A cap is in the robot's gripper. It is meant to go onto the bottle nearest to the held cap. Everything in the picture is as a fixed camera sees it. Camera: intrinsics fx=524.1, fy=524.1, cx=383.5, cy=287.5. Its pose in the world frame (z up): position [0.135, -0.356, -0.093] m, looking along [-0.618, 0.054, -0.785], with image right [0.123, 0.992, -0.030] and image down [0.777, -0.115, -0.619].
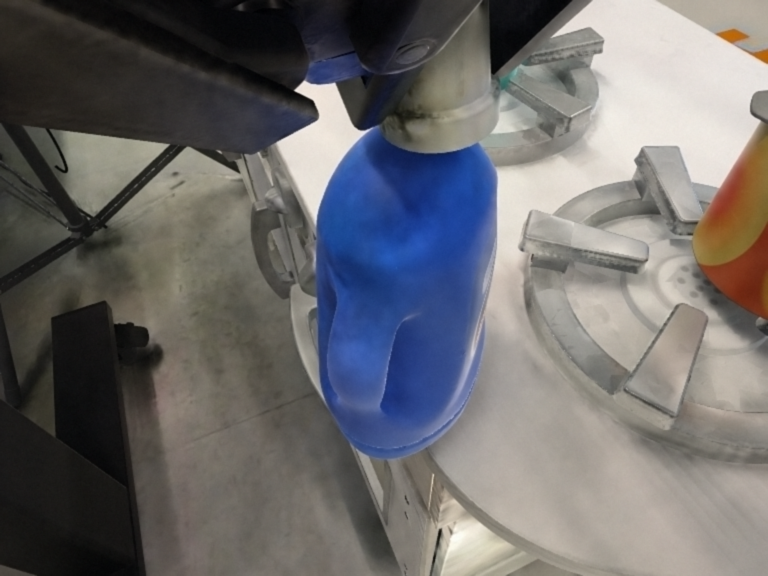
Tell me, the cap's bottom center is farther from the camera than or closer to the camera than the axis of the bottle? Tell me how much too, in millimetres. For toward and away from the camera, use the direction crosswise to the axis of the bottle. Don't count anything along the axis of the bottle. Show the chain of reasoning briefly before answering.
Bottom at x=437, y=118, bottle at x=406, y=140
Gap along the axis ≈ 4.7 mm
Pushed straight on, it lands at x=436, y=137
Its miss has a component of 3.1 px farther from the camera
Scale that way ≈ 2.8 px/mm
Offset = 3.1 / 2.8 = 1.1 mm
Answer: Farther, 1.1 mm

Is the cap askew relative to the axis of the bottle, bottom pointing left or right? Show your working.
Bottom at x=437, y=118
10 mm back along its center line: x=435, y=73
If it were straight, that would be at x=440, y=74
The difference has a component of 4.6 px left
At about 5.12 px/mm, that's 4.6 / 5.12 = 0.9 mm
Its top leans asin(0.9 / 10) = 5° that way, so its bottom points right
Answer: Right

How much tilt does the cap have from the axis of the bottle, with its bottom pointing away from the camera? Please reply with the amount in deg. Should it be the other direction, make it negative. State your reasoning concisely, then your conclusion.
If it were straight, the cap would be seen about 56° from end-on
It's seen about 58° from end-on
Its top leans 58 - 56 = 2° farther from the camera, so its bottom points closer to the camera
Answer: -2

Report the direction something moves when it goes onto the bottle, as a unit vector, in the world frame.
[0.00, 0.00, -1.00]

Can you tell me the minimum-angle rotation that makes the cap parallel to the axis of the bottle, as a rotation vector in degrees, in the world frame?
[-5, 3, 0]
